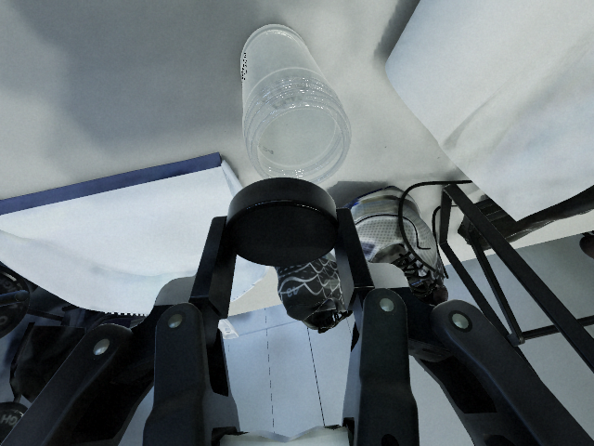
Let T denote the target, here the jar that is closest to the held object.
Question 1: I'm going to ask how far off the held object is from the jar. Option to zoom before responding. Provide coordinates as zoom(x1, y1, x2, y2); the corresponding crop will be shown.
zoom(150, 70, 420, 340)
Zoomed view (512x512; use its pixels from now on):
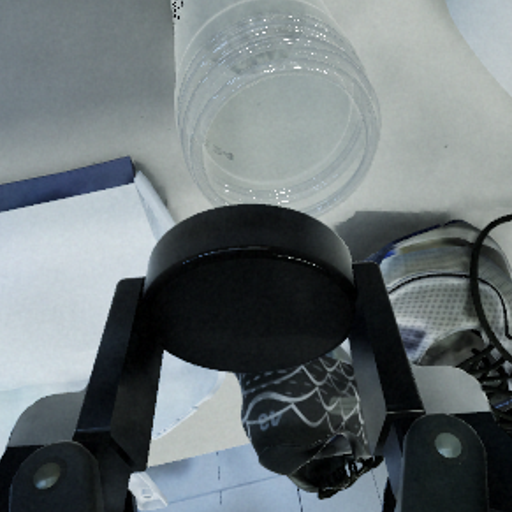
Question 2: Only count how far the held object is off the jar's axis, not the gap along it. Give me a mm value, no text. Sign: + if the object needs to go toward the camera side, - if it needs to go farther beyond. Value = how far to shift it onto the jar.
22.8
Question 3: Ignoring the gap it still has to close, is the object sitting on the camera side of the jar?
No
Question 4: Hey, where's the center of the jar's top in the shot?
x=286, y=159
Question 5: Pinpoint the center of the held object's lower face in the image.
x=251, y=280
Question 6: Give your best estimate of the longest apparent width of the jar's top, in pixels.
196
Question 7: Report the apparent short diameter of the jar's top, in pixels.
164
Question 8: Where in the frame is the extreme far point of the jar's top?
x=296, y=228
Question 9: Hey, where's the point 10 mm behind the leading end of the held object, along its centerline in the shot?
x=252, y=314
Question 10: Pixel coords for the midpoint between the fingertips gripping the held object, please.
x=252, y=288
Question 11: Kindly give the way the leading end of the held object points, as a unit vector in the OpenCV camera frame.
[-0.05, -0.79, 0.62]
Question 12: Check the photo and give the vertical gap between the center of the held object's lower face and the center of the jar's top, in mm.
13.3
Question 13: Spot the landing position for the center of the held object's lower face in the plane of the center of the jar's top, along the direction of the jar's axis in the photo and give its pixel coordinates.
x=245, y=242
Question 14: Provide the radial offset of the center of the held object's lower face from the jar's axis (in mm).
26.9
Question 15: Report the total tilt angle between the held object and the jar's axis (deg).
6.7
